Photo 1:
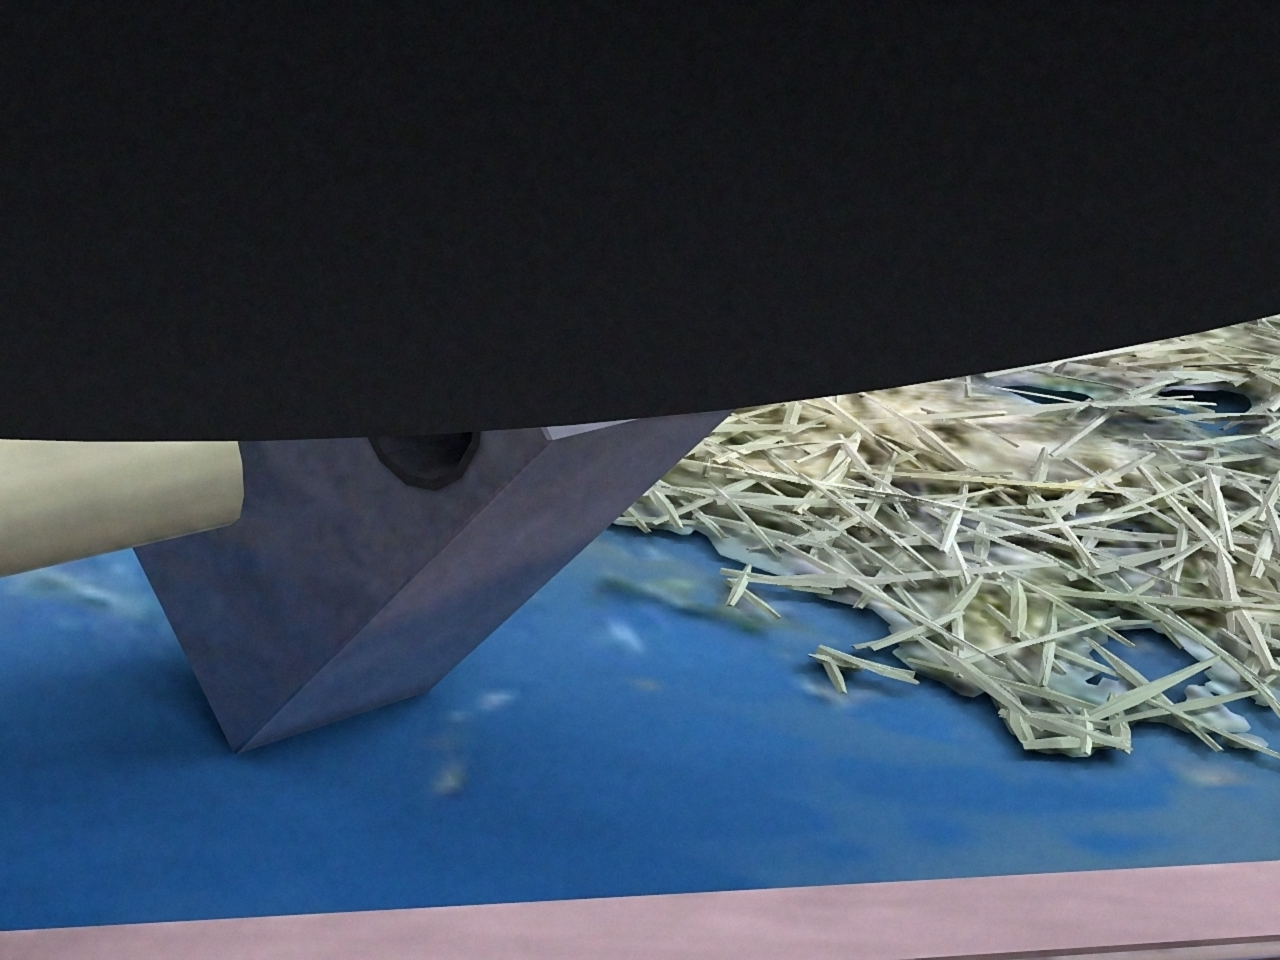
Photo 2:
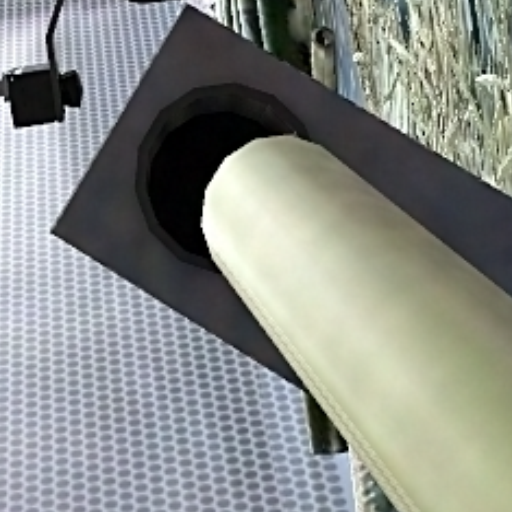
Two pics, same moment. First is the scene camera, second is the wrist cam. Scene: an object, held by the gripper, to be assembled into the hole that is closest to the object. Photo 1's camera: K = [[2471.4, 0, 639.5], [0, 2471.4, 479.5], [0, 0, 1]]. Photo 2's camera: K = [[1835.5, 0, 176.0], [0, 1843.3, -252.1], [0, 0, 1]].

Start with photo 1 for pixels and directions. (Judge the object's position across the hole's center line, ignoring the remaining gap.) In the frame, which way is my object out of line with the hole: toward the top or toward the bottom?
bottom
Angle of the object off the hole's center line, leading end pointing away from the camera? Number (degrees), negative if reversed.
-17
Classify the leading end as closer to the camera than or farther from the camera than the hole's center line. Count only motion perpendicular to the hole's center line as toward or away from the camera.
Farther
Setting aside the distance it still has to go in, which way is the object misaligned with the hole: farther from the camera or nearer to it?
Farther
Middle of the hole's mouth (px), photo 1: [415, 392]
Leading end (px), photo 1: [214, 447]
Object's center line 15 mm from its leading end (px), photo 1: [107, 470]
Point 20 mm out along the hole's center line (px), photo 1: [303, 416]
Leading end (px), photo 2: [279, 214]
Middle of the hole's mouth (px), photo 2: [227, 177]
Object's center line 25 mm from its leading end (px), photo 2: [325, 261]
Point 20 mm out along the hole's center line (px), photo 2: [231, 171]
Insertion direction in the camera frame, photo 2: [0.00, 0.26, 0.96]
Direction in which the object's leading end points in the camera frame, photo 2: [-0.17, 0.02, 0.99]
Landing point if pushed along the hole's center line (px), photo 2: [267, 218]
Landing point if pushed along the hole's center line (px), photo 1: [381, 410]
